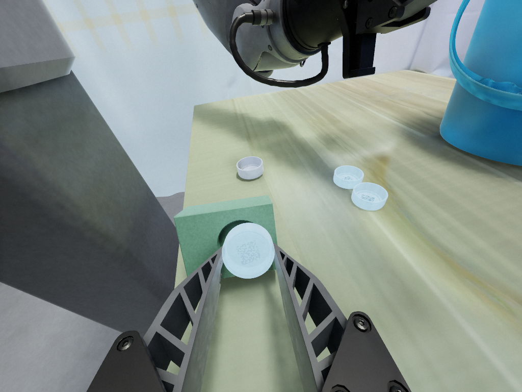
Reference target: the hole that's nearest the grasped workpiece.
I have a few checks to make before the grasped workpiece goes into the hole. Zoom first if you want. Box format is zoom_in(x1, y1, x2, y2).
zoom_in(180, 180, 310, 310)
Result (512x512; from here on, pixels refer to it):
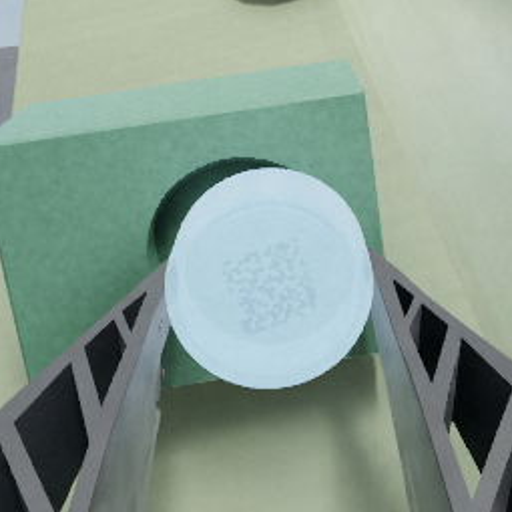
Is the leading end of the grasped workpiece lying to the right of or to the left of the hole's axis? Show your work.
Leading end at [270, 261], hole at [242, 248]
Gap along the axis ≈ 5.3 mm
Pushed straight in, it lands at [270, 248]
Its miss has a component of 27.8 px right
Scale that way ≈ 5.69 px/mm
Offset = 27.8 / 5.69 = 4.9 mm
So: Right
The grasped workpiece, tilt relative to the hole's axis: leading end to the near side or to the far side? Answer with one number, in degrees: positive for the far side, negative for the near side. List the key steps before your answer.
If it were straight, the grasped workpiece would be seen about 25° from end-on
It's seen about 22° from end-on
Its tail end leans 25 - 22 = 3° to the near side, so its leading end points to the far side
So: 3
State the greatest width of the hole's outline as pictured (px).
190 px
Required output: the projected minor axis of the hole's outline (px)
177 px
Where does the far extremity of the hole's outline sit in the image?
[240, 335]
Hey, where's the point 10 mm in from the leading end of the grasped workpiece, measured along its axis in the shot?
[269, 286]
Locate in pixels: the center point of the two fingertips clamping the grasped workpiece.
[270, 264]
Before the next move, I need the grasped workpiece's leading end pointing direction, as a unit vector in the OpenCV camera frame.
[-0.05, -0.12, 0.99]
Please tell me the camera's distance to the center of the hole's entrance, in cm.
13.4 cm
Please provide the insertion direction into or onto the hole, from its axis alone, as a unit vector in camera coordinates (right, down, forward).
[-0.07, -0.18, 0.98]
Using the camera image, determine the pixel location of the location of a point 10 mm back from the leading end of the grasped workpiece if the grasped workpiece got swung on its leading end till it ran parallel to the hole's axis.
[271, 290]
